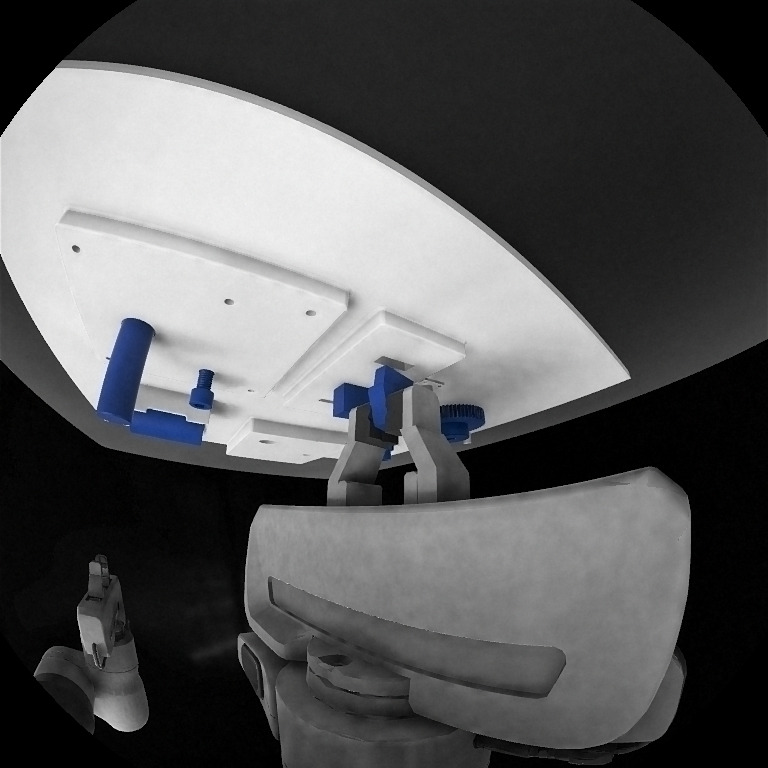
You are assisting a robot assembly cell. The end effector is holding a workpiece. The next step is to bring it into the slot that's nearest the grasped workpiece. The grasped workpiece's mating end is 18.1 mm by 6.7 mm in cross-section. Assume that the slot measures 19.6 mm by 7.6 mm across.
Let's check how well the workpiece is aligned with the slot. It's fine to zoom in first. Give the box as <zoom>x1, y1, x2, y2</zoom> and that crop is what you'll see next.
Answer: <zoom>350, 320, 450, 420</zoom>
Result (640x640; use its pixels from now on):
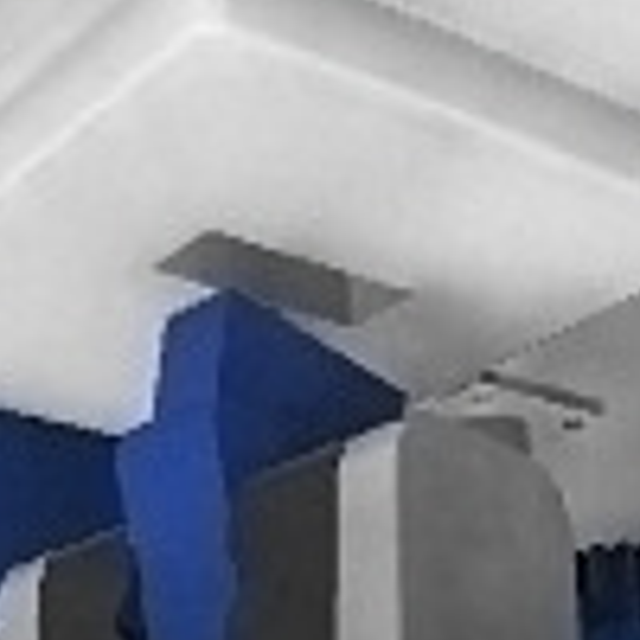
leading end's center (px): [288, 356]
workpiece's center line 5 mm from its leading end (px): [282, 417]
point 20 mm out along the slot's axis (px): [298, 537]
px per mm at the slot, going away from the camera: 5.9
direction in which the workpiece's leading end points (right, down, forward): [0.10, -0.86, 0.49]
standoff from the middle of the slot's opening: 7.6 mm
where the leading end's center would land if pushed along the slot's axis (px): [283, 262]
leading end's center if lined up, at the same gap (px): [290, 376]
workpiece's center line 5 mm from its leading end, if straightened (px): [291, 421]
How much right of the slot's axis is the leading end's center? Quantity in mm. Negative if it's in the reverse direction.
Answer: 0.0
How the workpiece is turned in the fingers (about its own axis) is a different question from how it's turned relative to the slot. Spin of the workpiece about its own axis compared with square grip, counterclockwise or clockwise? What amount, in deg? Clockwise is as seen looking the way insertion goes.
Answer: counterclockwise, 2°
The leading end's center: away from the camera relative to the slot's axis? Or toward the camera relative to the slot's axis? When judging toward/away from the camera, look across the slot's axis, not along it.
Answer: toward
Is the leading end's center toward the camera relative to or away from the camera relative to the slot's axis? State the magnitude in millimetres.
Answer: toward, 3.6 mm
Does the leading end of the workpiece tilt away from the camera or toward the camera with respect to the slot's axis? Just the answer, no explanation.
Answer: away
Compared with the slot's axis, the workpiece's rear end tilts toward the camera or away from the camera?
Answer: toward
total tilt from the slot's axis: 10°
